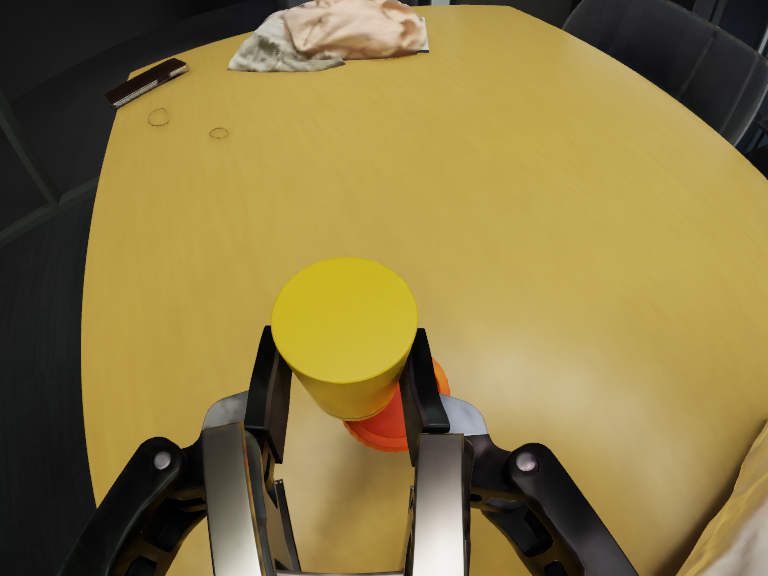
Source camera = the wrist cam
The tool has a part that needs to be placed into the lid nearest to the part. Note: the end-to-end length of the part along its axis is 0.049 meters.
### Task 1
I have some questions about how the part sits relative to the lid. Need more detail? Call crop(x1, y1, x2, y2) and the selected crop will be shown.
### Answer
crop(210, 240, 460, 490)
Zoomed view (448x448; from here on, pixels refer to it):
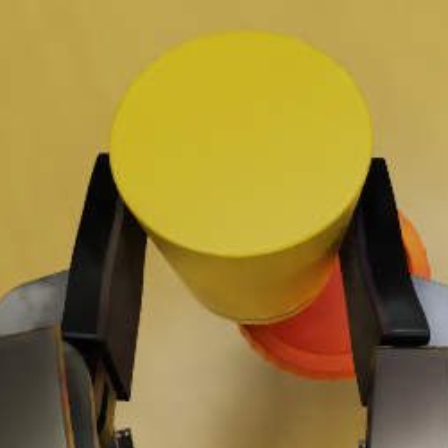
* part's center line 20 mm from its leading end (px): (250, 210)
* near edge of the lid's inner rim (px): (336, 353)
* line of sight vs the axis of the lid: 18.8 deg
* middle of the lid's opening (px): (329, 273)

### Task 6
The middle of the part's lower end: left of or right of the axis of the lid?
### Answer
left
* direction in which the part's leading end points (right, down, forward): [-0.02, 0.59, 0.81]
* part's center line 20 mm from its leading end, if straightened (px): (248, 213)

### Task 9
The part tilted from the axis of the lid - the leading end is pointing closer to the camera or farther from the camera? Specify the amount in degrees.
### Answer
1.4 deg closer
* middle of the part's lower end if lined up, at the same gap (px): (331, 253)
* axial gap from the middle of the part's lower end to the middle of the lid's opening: 14 mm
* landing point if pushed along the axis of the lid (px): (259, 270)

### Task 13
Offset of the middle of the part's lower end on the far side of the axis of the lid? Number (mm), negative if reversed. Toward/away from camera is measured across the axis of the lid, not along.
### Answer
+2

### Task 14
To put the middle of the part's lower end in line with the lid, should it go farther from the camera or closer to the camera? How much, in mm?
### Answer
2 mm closer
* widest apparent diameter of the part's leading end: 158 px
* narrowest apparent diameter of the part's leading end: 144 px
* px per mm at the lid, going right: 4.2
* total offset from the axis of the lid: 17 mm
